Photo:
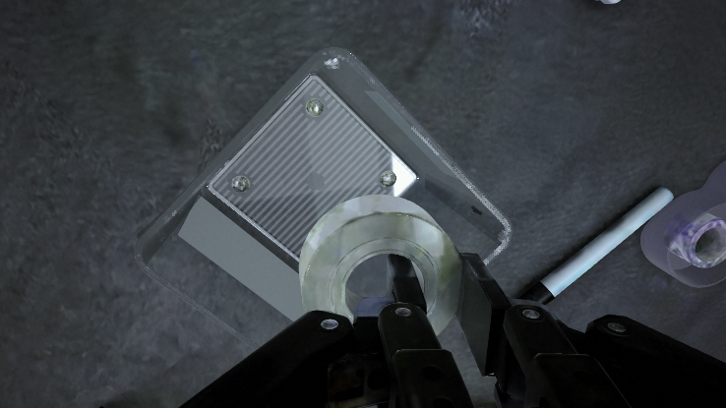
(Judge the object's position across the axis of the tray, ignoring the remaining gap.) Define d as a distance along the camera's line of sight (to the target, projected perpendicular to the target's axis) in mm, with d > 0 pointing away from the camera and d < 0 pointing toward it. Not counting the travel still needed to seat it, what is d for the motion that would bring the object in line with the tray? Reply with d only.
-12.1
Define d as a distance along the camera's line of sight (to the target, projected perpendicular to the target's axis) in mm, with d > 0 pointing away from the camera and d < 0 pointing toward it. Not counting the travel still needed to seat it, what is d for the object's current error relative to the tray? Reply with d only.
12.1
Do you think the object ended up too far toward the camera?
No
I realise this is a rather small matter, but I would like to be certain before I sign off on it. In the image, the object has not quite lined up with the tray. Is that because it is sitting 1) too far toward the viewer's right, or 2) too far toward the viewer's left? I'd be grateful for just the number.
1
